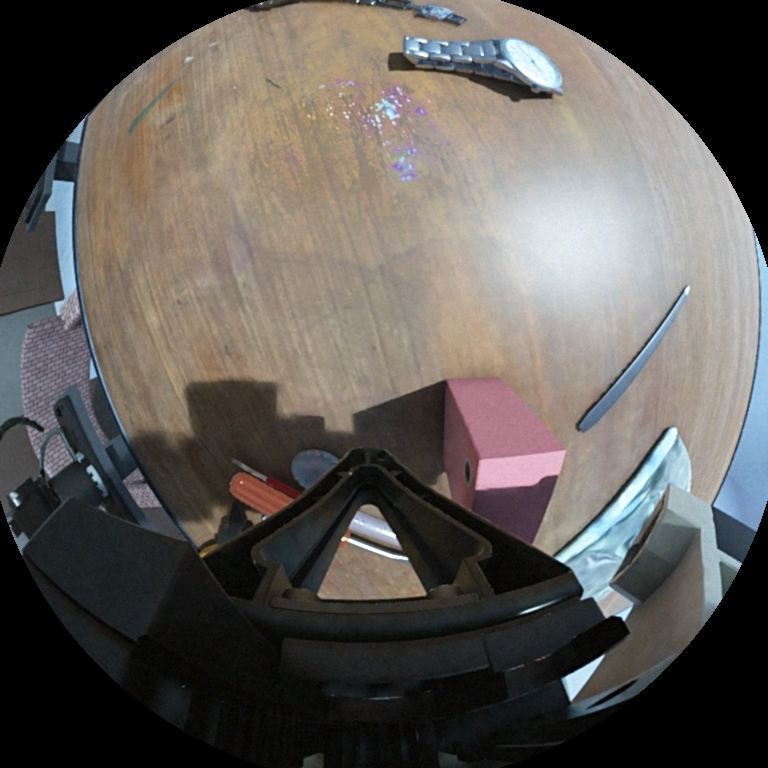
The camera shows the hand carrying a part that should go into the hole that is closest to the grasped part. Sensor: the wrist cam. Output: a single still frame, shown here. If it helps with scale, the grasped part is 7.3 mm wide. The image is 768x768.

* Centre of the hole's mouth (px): [467, 472]
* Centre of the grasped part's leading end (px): [387, 468]
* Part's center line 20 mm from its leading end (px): [333, 463]
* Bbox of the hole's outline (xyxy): [465, 460, 470, 484]
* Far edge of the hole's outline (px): [465, 472]
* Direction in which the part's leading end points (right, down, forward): [0.99, 0.05, -0.10]
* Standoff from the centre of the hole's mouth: 28 mm
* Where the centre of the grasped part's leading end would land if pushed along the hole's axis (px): [466, 464]

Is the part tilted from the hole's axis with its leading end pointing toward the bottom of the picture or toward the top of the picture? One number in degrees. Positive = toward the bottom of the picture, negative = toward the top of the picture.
5

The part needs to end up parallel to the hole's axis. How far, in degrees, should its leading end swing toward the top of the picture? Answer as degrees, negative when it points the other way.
5

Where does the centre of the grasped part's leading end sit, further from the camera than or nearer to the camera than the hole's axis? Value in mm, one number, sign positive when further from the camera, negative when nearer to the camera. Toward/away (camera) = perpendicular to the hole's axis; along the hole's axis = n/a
1
